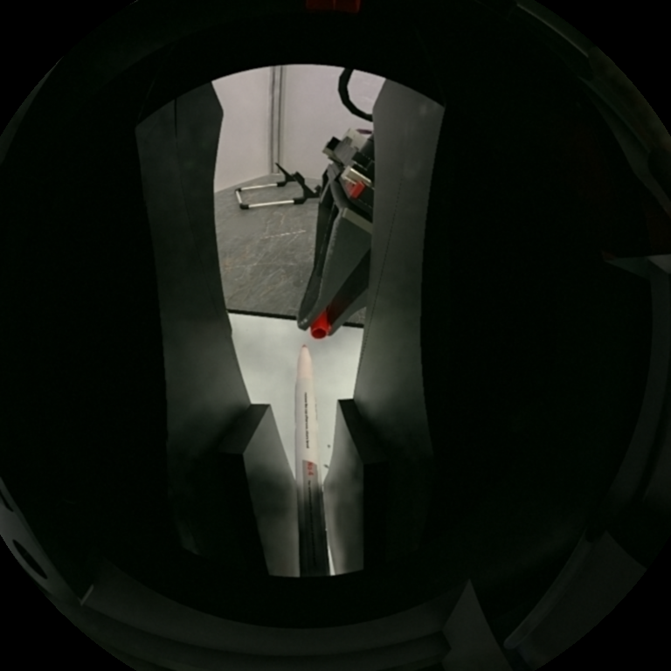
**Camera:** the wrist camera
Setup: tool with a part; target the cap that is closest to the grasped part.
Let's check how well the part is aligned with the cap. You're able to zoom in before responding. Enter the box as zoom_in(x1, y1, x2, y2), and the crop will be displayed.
zoom_in(250, 290, 350, 390)
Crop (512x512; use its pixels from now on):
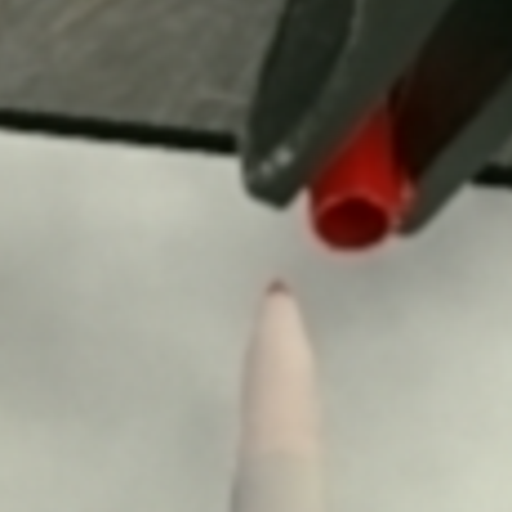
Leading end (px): [277, 284]
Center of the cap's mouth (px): [353, 223]
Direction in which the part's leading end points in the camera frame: [-0.10, -0.58, 0.81]
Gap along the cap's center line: 7.3 mm
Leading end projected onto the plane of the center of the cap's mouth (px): [276, 238]
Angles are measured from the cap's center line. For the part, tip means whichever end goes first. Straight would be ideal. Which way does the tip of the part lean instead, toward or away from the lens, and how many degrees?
Away from the lens, 11°
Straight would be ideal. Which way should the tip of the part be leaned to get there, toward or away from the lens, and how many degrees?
Toward the lens, 11°
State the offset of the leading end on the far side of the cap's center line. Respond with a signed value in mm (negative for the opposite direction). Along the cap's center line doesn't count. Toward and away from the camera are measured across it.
2.0
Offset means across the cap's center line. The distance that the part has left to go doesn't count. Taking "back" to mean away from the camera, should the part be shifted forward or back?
forward
